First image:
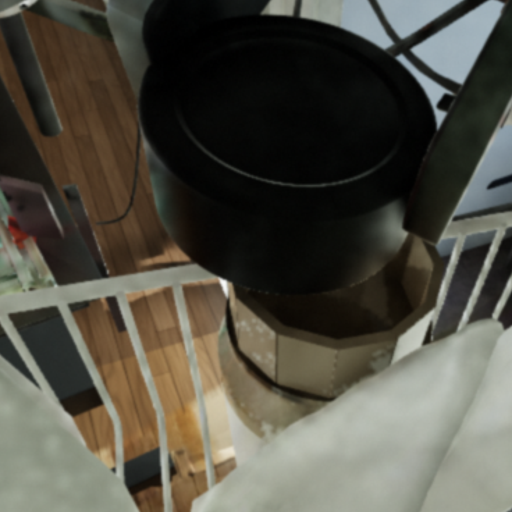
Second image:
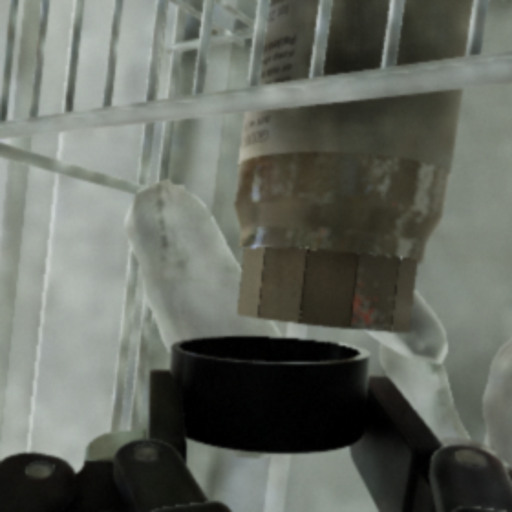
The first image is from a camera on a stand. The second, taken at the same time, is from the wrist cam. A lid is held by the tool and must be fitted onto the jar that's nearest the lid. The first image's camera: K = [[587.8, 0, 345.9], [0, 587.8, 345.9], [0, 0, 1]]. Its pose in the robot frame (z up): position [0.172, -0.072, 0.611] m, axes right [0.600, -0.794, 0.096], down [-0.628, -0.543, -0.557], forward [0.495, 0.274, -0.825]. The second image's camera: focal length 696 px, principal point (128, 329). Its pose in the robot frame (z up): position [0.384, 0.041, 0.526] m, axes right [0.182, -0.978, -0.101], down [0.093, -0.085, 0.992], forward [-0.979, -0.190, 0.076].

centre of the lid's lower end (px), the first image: (287, 192)
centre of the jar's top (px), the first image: (337, 258)
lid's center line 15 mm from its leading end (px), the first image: (294, 122)
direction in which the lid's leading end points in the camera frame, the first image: [-0.16, 0.49, 0.86]
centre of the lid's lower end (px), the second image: (267, 348)
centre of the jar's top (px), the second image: (319, 323)
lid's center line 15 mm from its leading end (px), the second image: (265, 411)
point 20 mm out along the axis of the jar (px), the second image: (309, 407)
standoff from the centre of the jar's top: 6.7 mm
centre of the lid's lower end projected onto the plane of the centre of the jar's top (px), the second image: (270, 319)
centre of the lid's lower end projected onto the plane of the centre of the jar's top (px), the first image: (286, 220)
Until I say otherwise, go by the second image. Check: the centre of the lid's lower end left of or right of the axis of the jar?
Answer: left
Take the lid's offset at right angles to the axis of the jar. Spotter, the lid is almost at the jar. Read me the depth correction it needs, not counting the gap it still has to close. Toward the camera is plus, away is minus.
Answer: -6.4 mm
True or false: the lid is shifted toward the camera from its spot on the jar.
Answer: True
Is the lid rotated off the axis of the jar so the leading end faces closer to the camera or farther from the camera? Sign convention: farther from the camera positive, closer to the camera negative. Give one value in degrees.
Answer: -4
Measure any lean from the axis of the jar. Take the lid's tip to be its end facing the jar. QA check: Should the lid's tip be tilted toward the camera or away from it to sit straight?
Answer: The tip should be tilted 4° away from the camera.
